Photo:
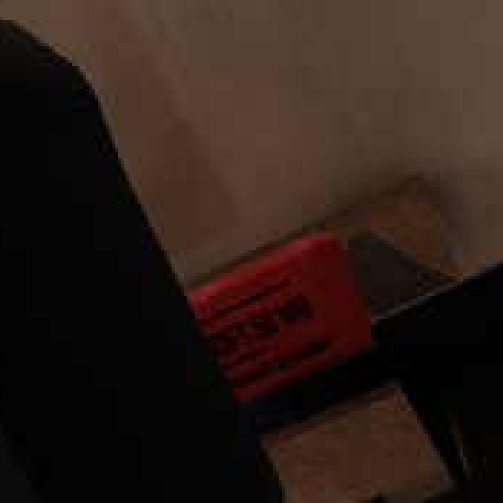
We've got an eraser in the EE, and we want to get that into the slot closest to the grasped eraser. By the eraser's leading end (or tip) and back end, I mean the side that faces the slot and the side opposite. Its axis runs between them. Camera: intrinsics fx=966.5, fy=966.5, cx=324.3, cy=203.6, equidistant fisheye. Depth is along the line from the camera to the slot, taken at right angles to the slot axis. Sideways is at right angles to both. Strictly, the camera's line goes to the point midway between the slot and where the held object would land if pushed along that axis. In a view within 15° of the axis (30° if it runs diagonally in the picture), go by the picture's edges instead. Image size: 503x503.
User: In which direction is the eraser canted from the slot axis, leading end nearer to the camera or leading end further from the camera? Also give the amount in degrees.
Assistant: 4.9 degrees nearer
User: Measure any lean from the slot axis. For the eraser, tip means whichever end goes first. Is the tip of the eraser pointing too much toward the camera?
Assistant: Yes
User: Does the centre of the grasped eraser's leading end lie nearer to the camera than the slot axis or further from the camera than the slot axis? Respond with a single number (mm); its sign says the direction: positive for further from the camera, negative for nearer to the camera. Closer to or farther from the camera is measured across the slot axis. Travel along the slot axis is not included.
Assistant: -0.1
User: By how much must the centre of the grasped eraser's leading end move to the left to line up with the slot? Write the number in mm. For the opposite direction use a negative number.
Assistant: 0.3
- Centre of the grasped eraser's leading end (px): (275, 373)
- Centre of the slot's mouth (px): (292, 403)
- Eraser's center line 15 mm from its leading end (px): (234, 307)
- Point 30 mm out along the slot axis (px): (213, 276)
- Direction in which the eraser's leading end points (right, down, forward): [0.45, 0.83, 0.33]
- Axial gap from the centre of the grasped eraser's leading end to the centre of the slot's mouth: 7.4 mm
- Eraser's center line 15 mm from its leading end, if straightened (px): (236, 310)
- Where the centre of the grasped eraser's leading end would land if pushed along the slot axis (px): (294, 403)
